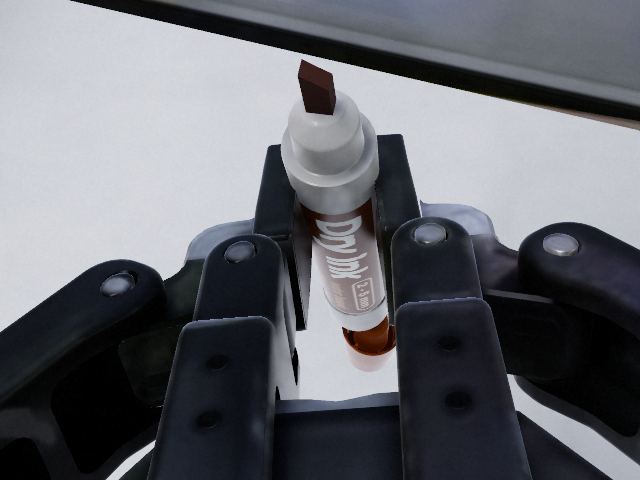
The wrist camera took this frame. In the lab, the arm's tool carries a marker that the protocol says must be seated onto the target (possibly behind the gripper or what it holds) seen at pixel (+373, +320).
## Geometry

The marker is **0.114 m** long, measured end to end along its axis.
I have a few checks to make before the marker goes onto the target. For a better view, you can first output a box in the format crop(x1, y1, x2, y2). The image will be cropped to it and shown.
crop(310, 260, 410, 360)
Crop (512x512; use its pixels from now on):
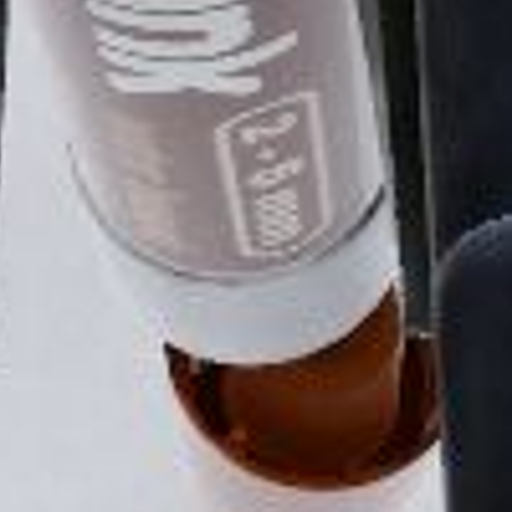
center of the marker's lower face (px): (251, 213)
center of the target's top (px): (324, 307)
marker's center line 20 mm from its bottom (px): (229, 98)
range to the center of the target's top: 21.3 cm
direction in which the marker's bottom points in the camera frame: [0.11, 0.38, 0.92]
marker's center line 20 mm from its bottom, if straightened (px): (264, 73)
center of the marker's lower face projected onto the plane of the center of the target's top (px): (250, 224)

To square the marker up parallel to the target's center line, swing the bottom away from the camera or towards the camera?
towards

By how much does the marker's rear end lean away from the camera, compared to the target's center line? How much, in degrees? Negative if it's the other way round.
-5

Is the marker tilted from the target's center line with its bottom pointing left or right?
right

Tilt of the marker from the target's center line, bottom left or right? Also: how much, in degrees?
5° right

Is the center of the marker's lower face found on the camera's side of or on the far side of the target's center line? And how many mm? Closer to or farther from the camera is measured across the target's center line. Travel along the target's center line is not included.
4.5 mm to the far side

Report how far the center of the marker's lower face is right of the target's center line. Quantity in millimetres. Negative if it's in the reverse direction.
-4.7

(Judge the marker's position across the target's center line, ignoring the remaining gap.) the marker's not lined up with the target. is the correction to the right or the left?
to the right
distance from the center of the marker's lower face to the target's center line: 6.5 mm
